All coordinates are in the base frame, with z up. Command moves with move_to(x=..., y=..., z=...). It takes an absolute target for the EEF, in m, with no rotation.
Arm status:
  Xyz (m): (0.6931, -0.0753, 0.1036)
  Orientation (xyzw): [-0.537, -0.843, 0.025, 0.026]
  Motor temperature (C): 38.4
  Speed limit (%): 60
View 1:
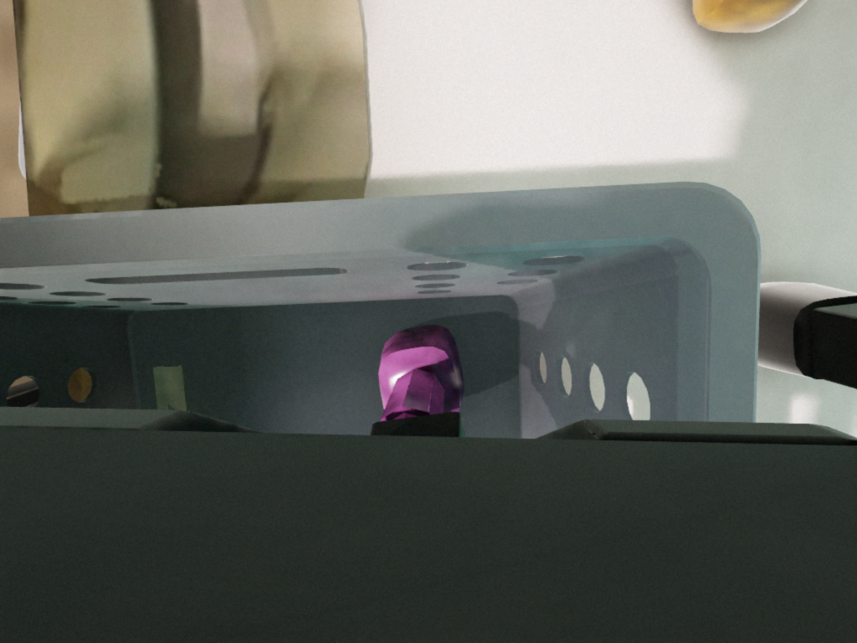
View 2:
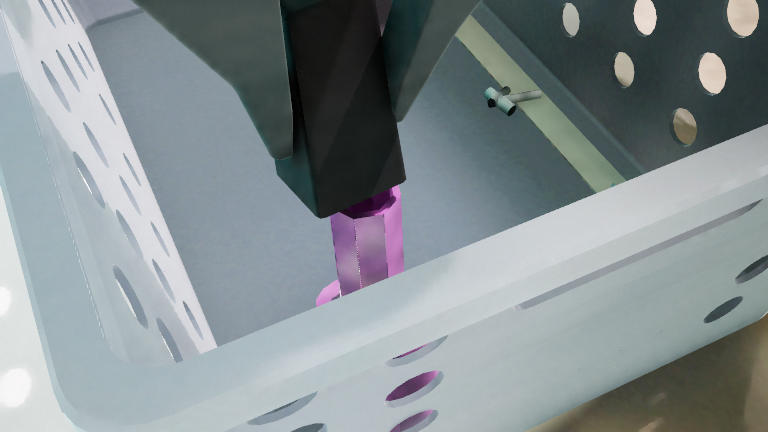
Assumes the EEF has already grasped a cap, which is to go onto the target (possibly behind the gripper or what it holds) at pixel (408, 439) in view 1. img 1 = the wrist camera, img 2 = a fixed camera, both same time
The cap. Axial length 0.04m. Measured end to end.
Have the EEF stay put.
move_to(x=0.6931, y=-0.0753, z=0.1036)
